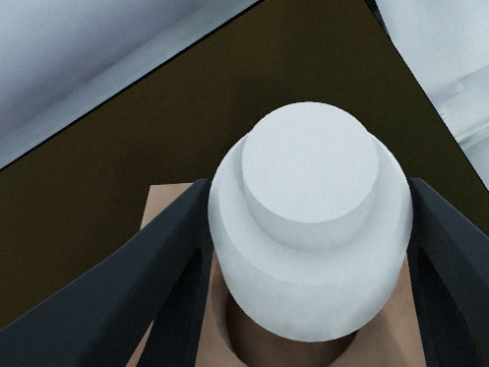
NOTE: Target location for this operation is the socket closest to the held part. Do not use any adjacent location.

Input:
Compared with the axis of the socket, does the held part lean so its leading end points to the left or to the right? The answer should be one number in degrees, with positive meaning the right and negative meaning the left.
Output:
-3
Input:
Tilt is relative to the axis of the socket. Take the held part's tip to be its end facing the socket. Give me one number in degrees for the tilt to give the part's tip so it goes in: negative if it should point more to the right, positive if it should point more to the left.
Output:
-3°
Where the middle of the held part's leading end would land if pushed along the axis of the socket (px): (316, 278)
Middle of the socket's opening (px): (289, 279)
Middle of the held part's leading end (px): (309, 233)
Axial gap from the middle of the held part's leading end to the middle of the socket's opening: 30.4 mm
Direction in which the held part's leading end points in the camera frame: [0.03, 0.69, 0.72]
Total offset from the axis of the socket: 8.1 mm
